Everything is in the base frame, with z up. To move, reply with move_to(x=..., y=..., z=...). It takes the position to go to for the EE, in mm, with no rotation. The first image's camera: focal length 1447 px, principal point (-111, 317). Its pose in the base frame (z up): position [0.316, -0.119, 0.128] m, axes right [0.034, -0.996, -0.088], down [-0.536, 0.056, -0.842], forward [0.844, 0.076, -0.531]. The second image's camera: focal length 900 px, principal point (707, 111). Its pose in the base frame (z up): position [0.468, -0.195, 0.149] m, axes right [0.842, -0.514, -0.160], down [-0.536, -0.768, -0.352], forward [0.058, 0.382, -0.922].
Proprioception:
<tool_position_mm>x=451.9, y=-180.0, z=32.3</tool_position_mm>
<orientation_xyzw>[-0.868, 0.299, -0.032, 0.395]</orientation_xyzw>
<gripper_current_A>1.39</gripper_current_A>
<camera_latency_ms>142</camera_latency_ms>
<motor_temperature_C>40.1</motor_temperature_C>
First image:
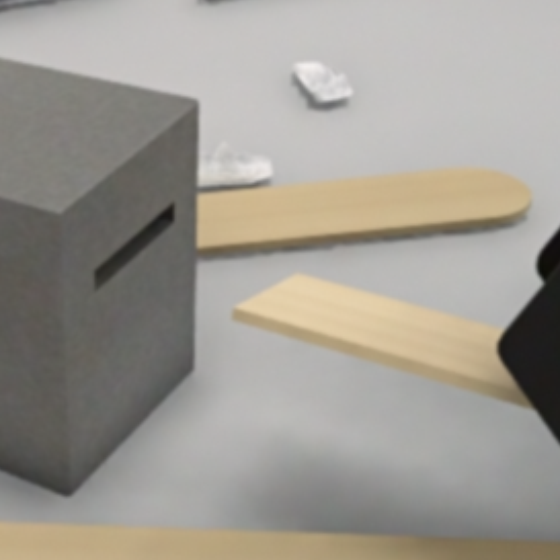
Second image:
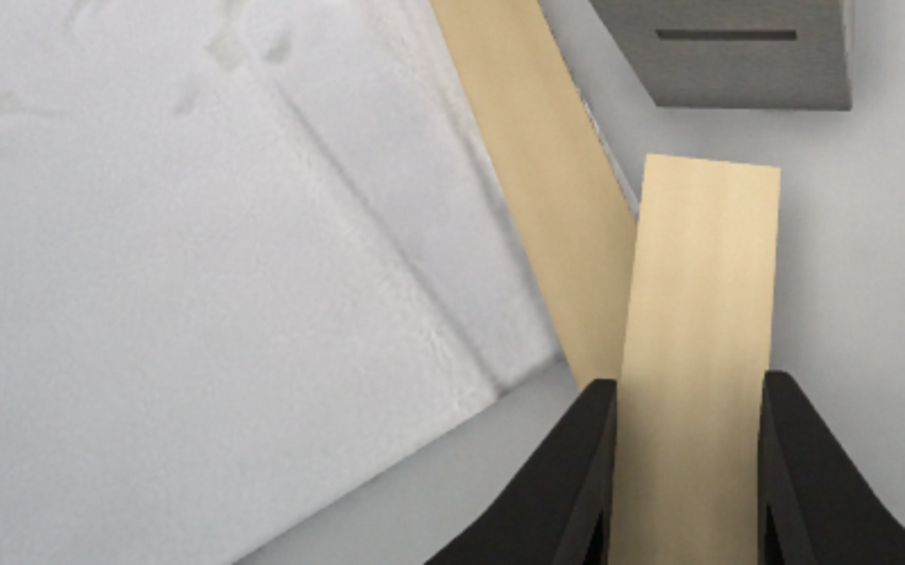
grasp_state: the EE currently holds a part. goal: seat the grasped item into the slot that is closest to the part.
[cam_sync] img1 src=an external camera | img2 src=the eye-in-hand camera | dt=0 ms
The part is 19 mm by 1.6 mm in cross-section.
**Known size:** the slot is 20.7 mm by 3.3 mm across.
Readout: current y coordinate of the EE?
-180.0
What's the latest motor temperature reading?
40.1 C
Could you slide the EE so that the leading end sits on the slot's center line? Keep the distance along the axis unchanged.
move_to(x=452.3, y=-180.3, z=34.0)
